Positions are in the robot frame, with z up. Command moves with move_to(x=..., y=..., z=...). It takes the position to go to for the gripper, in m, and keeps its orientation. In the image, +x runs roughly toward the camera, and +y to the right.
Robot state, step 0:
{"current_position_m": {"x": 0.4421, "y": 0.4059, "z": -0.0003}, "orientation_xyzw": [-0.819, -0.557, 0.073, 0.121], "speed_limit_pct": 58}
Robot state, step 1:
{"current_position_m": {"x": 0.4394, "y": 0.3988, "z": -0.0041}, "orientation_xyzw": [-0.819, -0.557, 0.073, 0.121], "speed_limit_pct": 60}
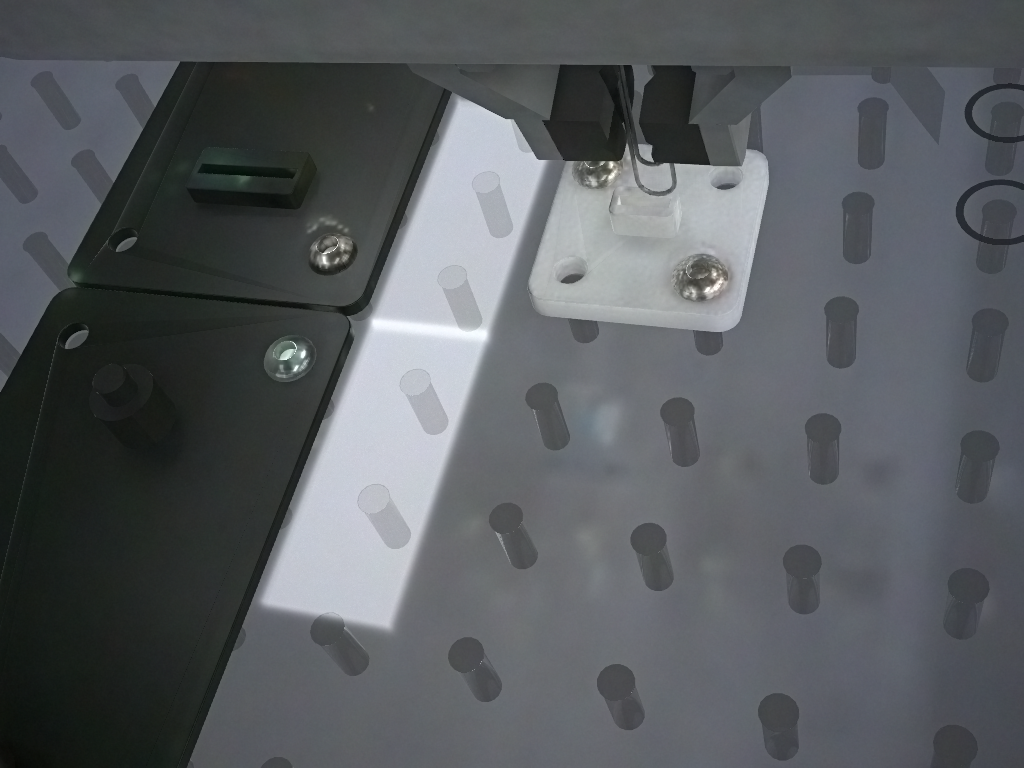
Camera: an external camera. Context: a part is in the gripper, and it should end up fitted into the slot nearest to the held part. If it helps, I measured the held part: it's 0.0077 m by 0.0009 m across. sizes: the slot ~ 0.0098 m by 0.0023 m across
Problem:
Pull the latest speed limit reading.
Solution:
60%
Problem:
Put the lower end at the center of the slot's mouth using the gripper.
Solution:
move_to(x=0.4375, y=0.3960, z=-0.0066)
